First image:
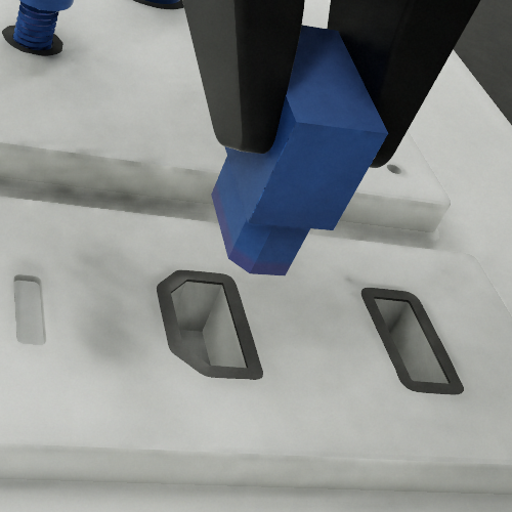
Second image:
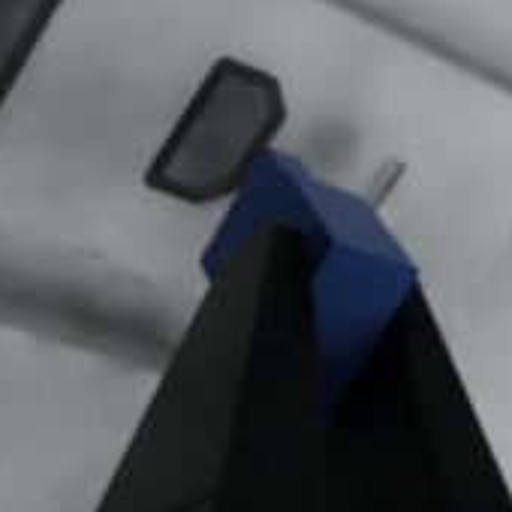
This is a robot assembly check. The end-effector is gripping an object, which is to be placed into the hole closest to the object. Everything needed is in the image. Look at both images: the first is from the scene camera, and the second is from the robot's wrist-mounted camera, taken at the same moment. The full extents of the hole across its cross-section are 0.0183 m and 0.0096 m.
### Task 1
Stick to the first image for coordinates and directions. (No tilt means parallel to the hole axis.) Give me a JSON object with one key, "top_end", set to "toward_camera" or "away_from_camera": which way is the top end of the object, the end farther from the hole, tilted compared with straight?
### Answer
{"top_end": "toward_camera"}
